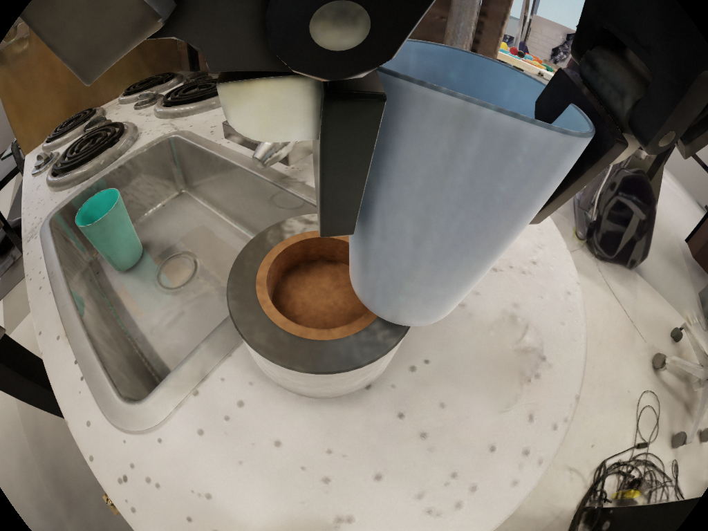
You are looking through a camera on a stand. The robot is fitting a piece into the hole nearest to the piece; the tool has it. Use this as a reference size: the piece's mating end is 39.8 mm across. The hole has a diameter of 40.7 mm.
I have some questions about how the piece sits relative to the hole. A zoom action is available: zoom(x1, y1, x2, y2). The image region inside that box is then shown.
zoom(180, 0, 580, 400)
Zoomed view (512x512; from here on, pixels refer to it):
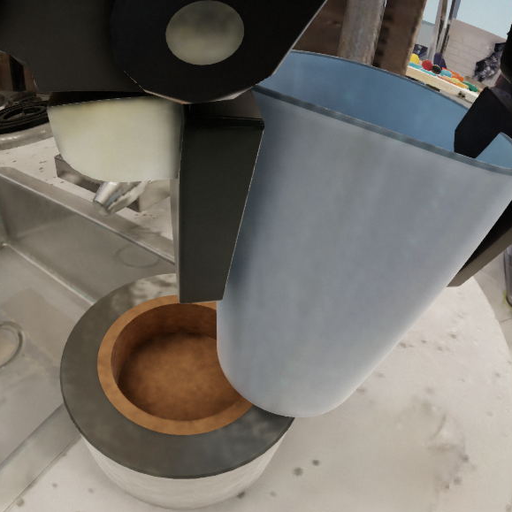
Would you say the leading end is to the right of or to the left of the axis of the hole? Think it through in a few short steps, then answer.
Leading end at (290, 352), hole at (182, 355)
Gap along the axis ≈ 10.4 mm
Pushed straight in, it lands at (281, 374)
Its miss has a component of 101.1 px to the right
Scale that way ≈ 3.59 px/mm
Offset = 101.1 / 3.59 = 28.2 mm
So: Right
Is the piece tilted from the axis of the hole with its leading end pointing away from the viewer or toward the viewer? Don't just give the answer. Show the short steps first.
If it were straight, the piece would be seen about 40° from end-on
It's seen about 38° from end-on
Its top leans 40 - 38 = 2° toward the viewer, so its leading end points away from the viewer
So: Away
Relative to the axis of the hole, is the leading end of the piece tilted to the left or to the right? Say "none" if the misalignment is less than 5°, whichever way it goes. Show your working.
Leading end at (290, 352)
50 mm back along its center line: (352, 177)
If it were straight, that would be at (353, 173)
The difference has a component of 2.3 px to the left
At about 5.84 px/mm, that's 2.3 / 5.84 = 0.4 mm
Its top leans asin(0.4 / 50) = 0° that way
So: none
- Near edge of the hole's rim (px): (164, 419)
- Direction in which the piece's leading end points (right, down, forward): [-0.08, 0.60, 0.80]
